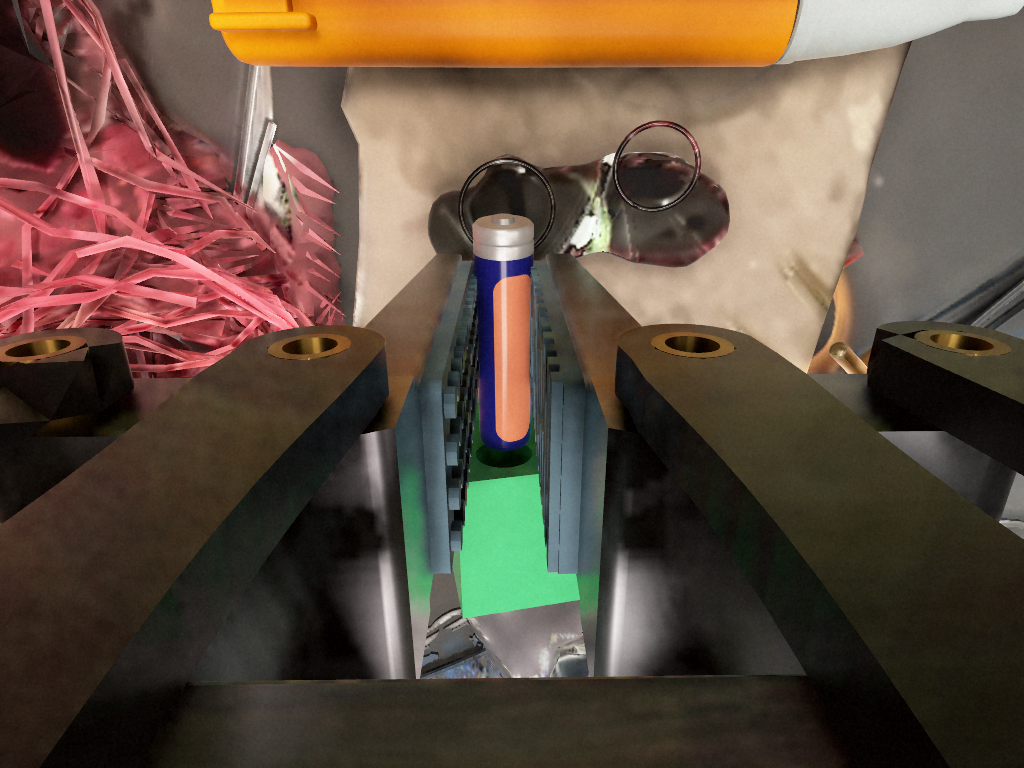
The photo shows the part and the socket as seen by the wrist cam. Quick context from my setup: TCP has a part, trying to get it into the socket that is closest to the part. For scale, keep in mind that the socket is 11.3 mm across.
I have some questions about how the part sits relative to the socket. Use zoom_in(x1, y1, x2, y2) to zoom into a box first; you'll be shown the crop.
zoom_in(340, 250, 610, 520)
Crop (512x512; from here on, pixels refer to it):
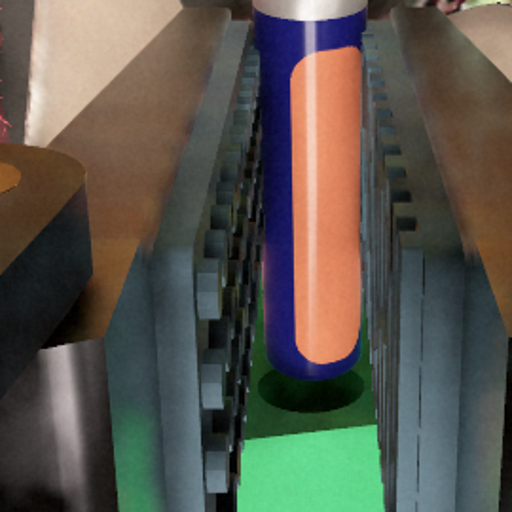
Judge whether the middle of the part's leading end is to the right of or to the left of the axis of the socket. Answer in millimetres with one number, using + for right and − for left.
0.3
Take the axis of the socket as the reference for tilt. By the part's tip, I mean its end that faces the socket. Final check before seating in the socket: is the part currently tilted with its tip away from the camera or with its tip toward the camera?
It is tilted with its tip 8° away from the camera.
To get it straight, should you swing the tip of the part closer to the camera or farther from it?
closer
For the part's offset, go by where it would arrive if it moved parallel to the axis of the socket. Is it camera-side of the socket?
No.
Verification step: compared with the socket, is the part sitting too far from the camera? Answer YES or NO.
YES
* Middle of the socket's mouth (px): [310, 386]
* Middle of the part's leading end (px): [313, 355]
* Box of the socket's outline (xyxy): [257, 361, 364, 412]
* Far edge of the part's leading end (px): [313, 328]
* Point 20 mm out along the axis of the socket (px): [308, 206]
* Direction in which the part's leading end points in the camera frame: [0.00, 0.87, 0.50]
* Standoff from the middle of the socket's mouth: 2.4 mm
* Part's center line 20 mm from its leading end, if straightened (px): [311, 175]
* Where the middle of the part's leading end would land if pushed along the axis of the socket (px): [313, 375]
